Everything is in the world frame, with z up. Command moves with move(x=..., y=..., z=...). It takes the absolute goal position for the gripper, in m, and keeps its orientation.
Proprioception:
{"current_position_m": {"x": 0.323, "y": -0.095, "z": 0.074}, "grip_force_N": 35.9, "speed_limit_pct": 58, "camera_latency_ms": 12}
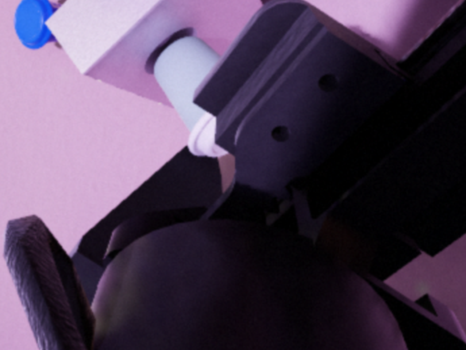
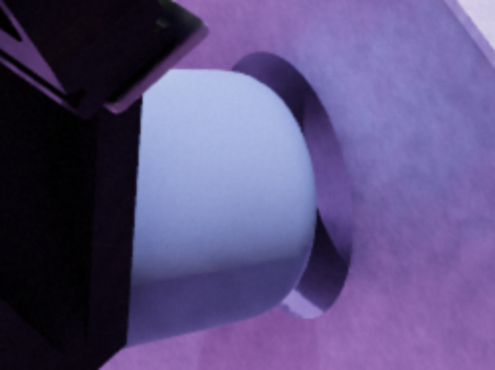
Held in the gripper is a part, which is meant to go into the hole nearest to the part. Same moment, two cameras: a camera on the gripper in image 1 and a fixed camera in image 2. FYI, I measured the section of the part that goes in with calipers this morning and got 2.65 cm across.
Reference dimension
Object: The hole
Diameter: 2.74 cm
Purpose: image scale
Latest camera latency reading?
12 ms

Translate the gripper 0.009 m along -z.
move(x=0.323, y=-0.095, z=0.065)
